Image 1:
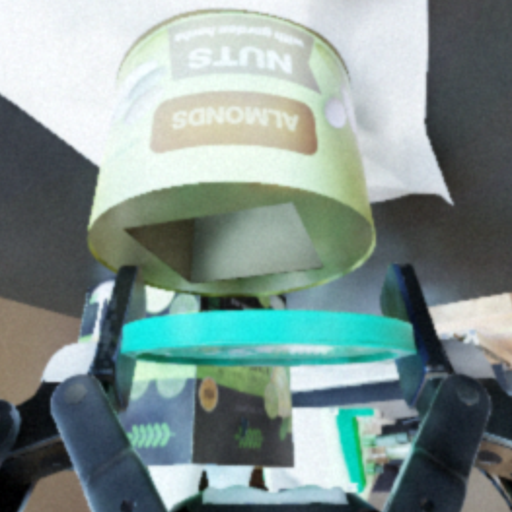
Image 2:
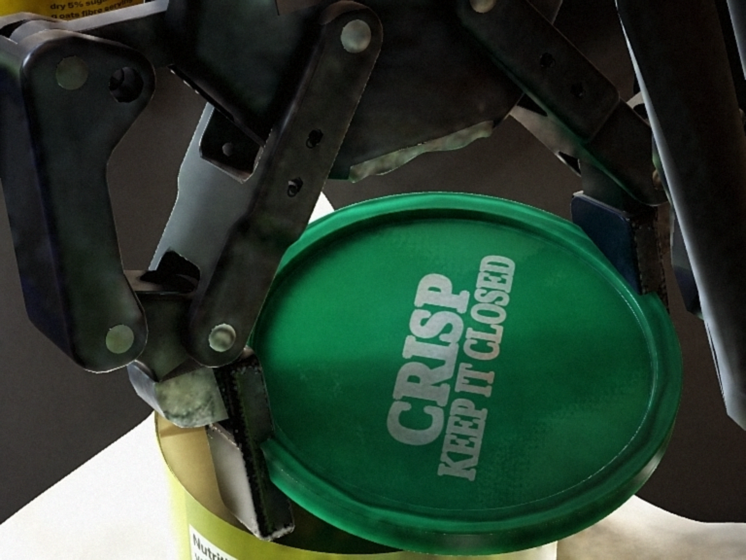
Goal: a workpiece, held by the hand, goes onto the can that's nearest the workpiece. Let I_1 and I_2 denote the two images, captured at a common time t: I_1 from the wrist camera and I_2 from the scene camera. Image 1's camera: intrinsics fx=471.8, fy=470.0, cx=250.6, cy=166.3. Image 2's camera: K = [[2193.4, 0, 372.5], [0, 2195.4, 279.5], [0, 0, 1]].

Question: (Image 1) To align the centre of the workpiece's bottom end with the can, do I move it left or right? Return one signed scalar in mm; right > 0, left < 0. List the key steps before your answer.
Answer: Leading end at (265, 332), can at (232, 250)
Gap along the axis ≈ 19.2 mm
Pushed straight on, it lands at (264, 273)
Its miss has a component of 30.9 px right
Scale that way ≈ 3.18 px/mm
Offset = 30.9 / 3.18 = 9.7 mm
Final answer: -9.7

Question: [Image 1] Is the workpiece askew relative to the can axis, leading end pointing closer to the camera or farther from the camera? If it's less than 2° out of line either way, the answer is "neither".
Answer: Closer

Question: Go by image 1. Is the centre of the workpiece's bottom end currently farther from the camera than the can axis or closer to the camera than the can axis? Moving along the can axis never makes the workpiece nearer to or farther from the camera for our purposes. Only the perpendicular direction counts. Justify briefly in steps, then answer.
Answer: Image 1: leading end at (265, 332), can at (232, 250)
Image 2: leading end at (450, 375), can at (359, 407)
Let g be the gap along the axis, d the offset away from image 1's camera, and s the offset to the right in image 1
s ≈ 9.7 mm
In image 1 it looks 25.1 mm out along the axis: 0.92 g + 0.39 d - 0.01 s = 25.1
In image 2 it looks 5.9 mm out along the axis: 0.74 g - 0.59 d + 0.32 s = 5.9
Solving: g = 19.2 mm, d = 19.3 mm
Final answer: Farther
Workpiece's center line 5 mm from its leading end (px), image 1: (266, 349)
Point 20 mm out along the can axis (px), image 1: (232, 318)
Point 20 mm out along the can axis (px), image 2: (357, 331)
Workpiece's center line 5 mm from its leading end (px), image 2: (452, 357)
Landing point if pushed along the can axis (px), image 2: (449, 447)
